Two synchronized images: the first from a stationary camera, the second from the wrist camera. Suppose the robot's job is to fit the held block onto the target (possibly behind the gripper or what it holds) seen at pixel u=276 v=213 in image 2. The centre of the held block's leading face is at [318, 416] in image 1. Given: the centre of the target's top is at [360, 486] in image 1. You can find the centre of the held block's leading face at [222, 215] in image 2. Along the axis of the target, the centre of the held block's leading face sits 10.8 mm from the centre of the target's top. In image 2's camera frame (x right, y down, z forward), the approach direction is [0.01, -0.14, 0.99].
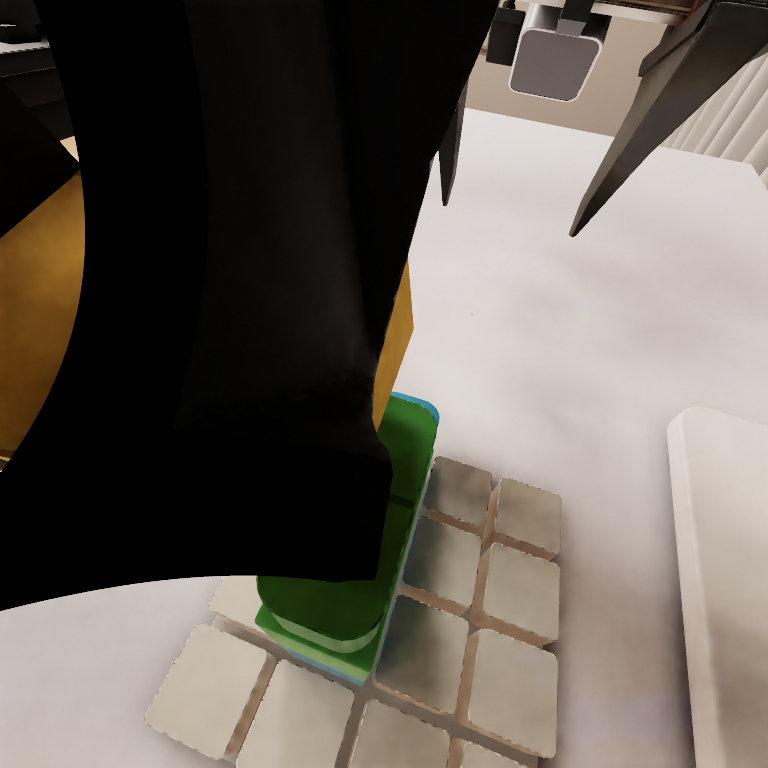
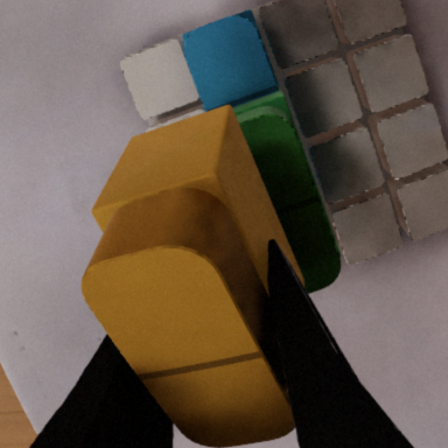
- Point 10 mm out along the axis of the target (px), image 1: [361, 466]
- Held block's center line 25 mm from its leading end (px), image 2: [212, 269]
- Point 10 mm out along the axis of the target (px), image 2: [277, 224]
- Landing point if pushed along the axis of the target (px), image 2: [224, 203]
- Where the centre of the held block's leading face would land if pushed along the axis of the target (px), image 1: [321, 441]
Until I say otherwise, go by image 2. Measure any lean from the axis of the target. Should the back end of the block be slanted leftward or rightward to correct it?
It should be slanted rightward.
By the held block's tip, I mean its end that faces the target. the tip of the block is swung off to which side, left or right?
right
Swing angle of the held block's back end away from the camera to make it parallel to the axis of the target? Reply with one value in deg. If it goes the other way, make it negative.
-14.7
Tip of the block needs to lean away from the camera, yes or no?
Yes
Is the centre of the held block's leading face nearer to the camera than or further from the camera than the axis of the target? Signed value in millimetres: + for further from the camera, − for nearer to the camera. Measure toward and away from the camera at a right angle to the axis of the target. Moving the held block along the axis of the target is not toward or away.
-2.8
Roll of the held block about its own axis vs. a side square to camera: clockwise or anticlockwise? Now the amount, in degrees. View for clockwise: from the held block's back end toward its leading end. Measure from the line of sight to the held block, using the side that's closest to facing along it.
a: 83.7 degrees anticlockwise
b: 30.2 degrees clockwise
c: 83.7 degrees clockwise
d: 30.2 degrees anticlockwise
d
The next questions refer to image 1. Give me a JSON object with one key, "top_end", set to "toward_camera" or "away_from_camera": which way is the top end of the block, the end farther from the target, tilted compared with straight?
{"top_end": "toward_camera"}
